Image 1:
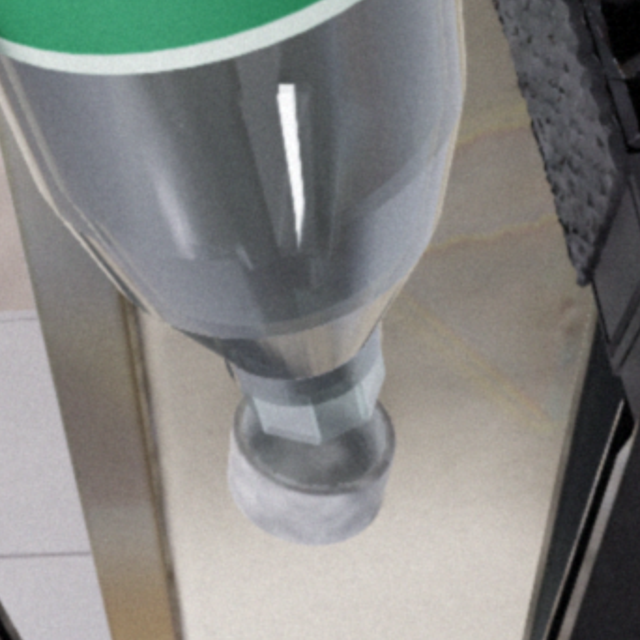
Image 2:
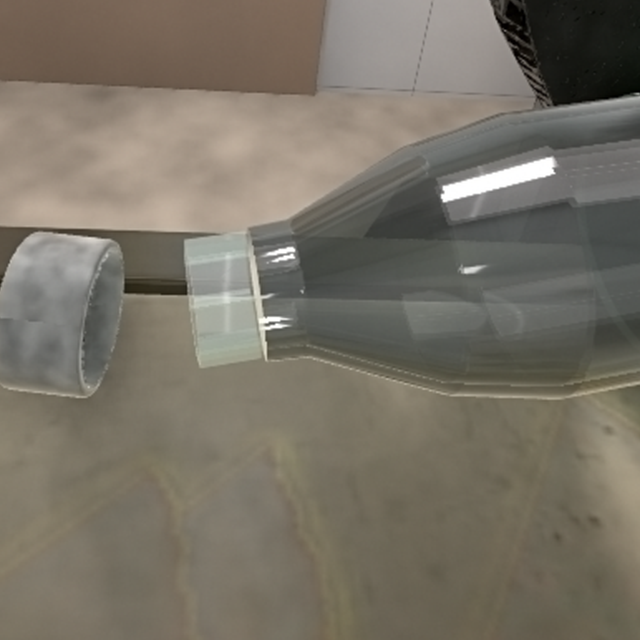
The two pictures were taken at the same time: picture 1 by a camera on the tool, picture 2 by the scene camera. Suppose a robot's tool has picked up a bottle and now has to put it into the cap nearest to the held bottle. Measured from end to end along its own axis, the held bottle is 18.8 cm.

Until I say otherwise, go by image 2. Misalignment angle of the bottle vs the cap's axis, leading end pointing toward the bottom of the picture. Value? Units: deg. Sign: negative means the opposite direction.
15
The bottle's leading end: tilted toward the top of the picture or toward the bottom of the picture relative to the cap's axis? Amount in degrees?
15° down
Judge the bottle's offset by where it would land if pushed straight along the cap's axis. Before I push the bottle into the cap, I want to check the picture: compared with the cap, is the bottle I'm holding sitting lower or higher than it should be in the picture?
higher
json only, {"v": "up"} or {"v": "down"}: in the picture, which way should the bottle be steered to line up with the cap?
{"v": "down"}
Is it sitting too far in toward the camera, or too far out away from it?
Too far in toward the camera
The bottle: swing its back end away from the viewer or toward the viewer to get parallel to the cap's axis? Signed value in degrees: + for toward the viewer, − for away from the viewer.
5
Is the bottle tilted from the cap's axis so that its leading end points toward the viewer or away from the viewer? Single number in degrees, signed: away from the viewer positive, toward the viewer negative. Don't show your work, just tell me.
-5
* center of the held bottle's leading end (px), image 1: (312, 383)
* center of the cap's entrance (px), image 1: (314, 427)
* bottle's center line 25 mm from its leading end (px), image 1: (287, 288)
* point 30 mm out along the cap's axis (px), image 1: (334, 308)
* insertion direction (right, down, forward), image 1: [-0.01, 0.77, 0.64]
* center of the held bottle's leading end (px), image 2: (192, 303)
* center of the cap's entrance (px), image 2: (103, 317)
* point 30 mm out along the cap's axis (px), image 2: (262, 335)
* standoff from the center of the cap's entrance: 16 mm
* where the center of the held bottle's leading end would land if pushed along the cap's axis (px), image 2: (105, 293)
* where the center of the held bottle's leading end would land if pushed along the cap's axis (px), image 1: (302, 445)
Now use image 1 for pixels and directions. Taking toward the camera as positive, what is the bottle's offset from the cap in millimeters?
4 mm
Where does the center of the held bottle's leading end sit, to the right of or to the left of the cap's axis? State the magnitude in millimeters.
1 mm left
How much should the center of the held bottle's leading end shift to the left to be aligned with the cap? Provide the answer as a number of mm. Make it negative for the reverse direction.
-1
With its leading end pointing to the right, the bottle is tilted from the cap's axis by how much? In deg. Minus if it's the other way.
13
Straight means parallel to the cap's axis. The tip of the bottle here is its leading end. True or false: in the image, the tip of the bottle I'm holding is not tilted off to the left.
True
